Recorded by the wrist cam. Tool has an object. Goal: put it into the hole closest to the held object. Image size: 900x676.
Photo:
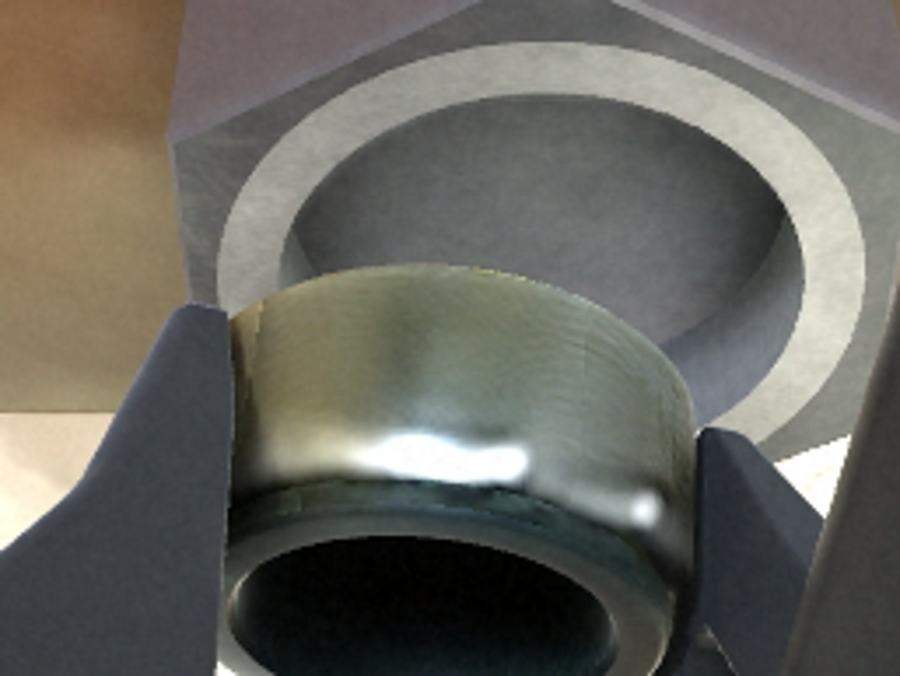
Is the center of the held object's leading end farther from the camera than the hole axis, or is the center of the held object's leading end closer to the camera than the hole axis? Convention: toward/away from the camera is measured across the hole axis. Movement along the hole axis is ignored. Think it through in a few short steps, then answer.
Leading end at (444, 403), hole at (540, 295)
Gap along the axis ≈ 7.2 mm
Pushed straight in, it lands at (445, 330)
Its miss has a component of 33.9 px farther from the camera
Scale that way ≈ 9.76 px/mm
Offset = 33.9 / 9.76 = 3.5 mm
Answer: farther
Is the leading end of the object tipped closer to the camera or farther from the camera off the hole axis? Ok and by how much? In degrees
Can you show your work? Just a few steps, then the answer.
Leading end at (444, 403)
10 mm back along its center line: (432, 527)
If it were straight, that would be at (443, 513)
The difference has a component of 16.9 px farther from the camera
At about 9.56 px/mm, that's 16.9 / 9.56 = 1.8 mm
Its tail end leans asin(1.8 / 10) = 10° that way, so its leading end points closer to the camera
Answer: closer, 10 deg
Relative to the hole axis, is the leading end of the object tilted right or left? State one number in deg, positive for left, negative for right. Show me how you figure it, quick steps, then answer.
Leading end at (444, 403)
10 mm back along its center line: (432, 527)
If it were straight, that would be at (443, 513)
The difference has a component of 11.0 px left
At about 14.77 px/mm, that's 11.0 / 14.77 = 0.7 mm
Its tail end leans asin(0.7 / 10) = 4° that way, so its leading end points right
Answer: -4
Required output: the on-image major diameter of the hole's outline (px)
526 px
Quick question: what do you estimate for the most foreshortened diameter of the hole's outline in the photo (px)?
376 px
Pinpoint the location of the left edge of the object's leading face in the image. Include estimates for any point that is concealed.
(197, 389)
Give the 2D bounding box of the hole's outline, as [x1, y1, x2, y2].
[279, 93, 805, 469]
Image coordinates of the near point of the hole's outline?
(543, 92)
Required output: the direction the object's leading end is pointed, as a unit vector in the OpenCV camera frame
[0.07, -0.79, 0.61]
